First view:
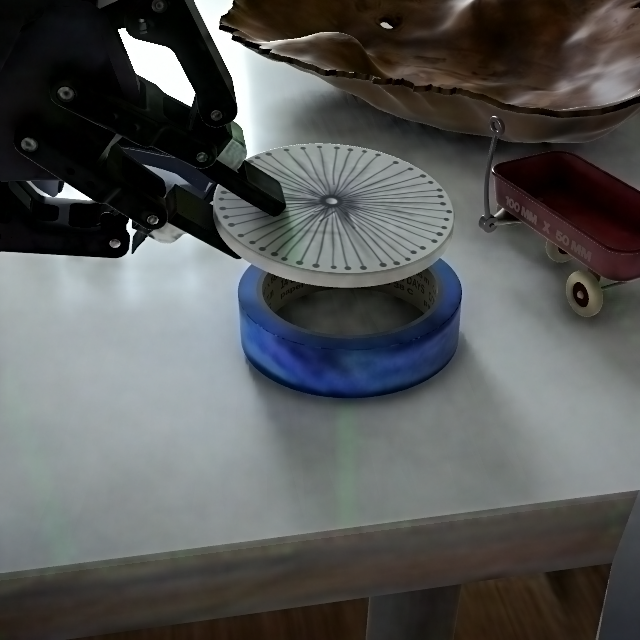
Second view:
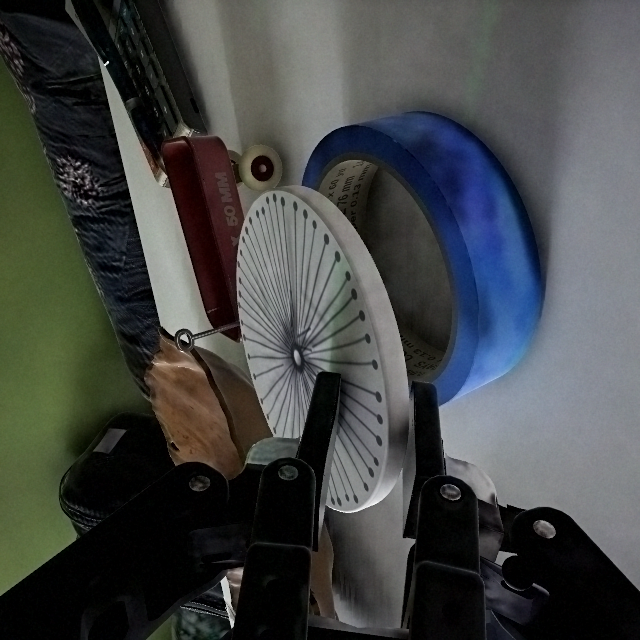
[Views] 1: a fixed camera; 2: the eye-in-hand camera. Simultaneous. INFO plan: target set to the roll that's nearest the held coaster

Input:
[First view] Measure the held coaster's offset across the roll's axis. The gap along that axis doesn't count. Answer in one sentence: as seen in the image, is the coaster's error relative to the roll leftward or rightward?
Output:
Its error is leftward.

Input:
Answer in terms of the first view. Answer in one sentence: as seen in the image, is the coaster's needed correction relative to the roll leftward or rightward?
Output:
Its needed correction is rightward.

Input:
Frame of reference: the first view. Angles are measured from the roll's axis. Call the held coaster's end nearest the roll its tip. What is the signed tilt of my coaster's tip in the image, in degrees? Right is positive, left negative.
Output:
-5°

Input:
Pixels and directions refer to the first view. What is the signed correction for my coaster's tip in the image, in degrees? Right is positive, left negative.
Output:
5°

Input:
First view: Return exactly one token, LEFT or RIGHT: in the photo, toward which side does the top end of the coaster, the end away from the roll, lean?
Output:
RIGHT

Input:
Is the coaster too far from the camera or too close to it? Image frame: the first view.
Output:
Too far from the camera, by 15.5 mm.

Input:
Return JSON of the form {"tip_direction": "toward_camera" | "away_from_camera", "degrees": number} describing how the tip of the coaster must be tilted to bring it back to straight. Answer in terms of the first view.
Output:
{"tip_direction": "toward_camera", "degrees": 5}

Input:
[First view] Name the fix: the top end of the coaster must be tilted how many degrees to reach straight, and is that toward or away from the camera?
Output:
5 degrees away from the camera

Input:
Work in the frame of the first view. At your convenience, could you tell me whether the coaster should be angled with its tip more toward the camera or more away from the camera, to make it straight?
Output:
Toward
